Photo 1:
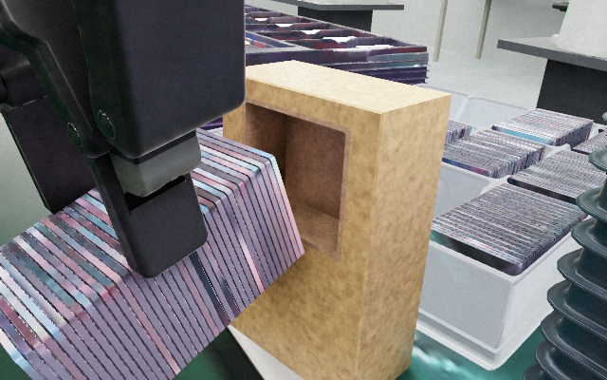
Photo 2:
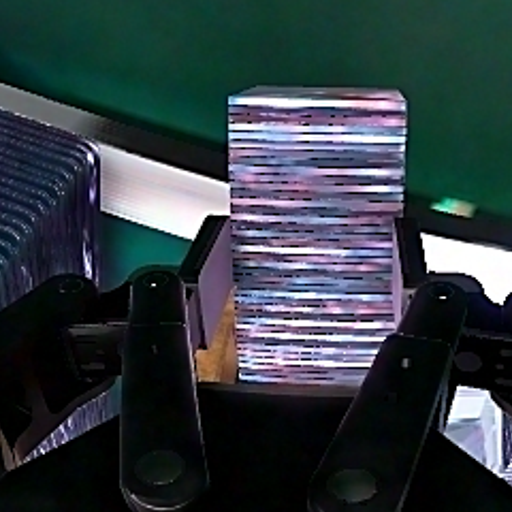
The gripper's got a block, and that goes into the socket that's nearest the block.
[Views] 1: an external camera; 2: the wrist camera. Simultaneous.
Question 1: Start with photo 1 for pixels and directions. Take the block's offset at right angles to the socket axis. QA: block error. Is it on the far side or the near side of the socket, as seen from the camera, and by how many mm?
Far side, 11.8 mm
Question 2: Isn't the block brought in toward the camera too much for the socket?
No
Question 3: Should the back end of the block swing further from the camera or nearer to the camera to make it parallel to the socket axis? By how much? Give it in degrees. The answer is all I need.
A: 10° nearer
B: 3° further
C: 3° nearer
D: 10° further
A
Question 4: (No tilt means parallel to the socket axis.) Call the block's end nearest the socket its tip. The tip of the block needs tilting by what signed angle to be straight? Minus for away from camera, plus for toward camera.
-10°
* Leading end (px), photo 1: x=244, y=187
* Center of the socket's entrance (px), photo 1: x=289, y=176
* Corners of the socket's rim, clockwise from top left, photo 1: x=245, y=101, x=345, y=132, x=336, y=256, x=245, y=209
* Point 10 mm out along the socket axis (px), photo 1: x=269, y=182
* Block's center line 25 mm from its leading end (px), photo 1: x=193, y=228
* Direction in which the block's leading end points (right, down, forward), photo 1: [0.66, -0.57, 0.49]
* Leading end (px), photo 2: x=321, y=349
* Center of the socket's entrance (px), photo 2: x=290, y=378
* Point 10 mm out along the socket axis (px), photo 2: x=288, y=362
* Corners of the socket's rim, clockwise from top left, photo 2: x=232, y=326, x=362, y=334, x=360, y=436, x=208, y=424
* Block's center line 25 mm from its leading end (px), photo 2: x=320, y=284
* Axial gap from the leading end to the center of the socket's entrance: 12.2 mm
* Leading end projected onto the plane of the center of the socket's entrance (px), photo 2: x=322, y=370
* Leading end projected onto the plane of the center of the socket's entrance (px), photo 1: x=269, y=179
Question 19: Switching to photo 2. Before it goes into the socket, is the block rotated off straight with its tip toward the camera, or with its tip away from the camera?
It's rotated with its tip toward the camera.
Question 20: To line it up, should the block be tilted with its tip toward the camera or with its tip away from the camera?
Tilt it 21° with its tip away from the camera.
